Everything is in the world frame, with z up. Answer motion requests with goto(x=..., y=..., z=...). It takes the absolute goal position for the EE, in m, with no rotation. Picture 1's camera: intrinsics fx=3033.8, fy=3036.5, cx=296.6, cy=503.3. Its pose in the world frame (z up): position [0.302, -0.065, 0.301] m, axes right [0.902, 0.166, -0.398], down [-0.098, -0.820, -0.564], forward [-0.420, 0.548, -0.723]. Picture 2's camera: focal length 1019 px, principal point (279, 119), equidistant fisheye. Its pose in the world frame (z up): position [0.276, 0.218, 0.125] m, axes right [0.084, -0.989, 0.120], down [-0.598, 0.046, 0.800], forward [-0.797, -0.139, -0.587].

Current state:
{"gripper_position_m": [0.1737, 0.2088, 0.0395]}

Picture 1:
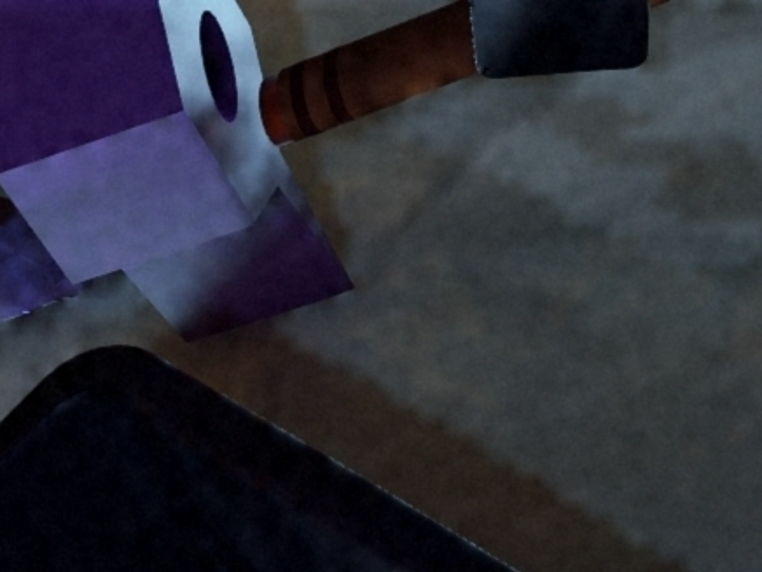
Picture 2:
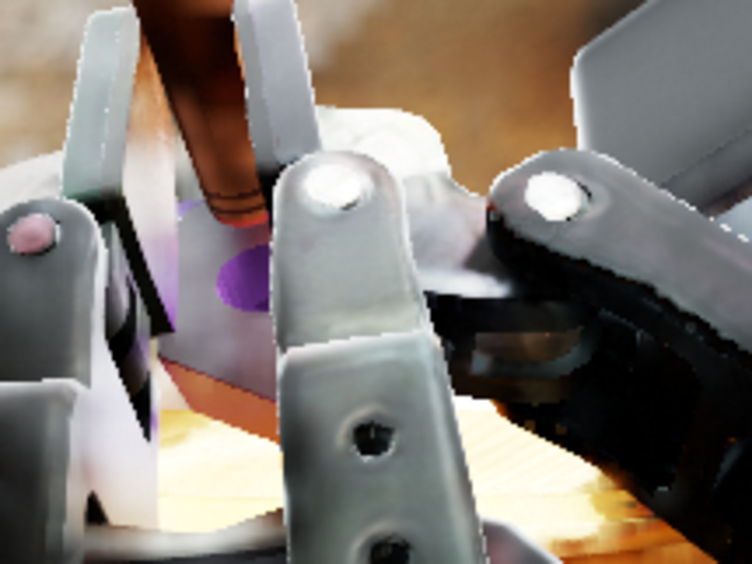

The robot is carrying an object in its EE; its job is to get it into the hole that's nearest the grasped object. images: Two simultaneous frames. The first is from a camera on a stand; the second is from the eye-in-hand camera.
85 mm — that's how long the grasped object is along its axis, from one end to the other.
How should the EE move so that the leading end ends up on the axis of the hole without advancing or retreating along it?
goto(x=0.1741, y=0.2070, z=0.0517)
